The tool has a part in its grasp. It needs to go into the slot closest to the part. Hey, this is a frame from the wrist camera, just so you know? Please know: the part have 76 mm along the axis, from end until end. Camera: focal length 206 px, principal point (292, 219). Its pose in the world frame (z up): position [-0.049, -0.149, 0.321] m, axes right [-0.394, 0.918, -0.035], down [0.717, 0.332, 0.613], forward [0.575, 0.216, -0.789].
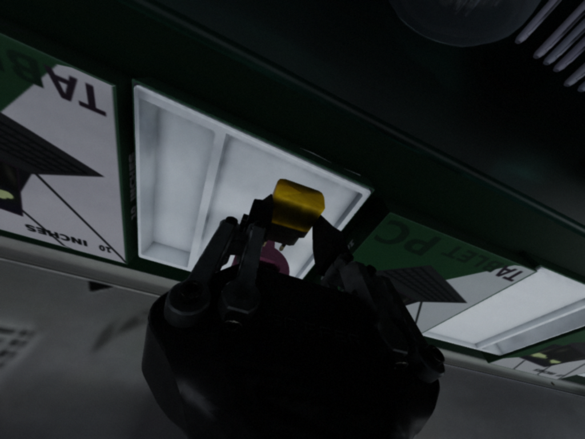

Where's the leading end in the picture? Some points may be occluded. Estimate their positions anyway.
(271, 247)
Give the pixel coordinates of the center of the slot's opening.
(263, 264)
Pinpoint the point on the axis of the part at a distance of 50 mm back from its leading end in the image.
(289, 215)
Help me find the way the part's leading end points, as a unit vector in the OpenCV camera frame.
[-0.36, 0.62, 0.69]
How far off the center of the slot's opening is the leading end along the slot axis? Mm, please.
30.5 mm
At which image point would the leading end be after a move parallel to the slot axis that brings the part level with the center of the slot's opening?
(262, 266)
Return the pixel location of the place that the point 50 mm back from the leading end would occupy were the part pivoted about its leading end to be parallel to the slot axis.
(291, 210)
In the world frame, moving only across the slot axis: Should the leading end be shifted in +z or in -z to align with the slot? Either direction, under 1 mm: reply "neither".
-z
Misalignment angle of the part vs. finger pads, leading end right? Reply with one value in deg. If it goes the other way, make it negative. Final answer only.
1
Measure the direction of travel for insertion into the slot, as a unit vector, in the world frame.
[1.00, 0.00, 0.00]
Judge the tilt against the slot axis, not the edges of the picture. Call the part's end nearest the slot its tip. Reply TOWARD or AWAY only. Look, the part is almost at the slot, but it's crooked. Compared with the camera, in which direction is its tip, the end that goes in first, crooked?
AWAY
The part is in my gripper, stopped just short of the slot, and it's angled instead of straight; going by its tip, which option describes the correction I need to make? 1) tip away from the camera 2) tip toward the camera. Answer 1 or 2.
2
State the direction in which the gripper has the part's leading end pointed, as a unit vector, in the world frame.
[0.99, 0.02, -0.15]
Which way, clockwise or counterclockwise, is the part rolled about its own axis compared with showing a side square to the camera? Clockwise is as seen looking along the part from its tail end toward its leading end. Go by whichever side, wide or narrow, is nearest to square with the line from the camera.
counterclockwise
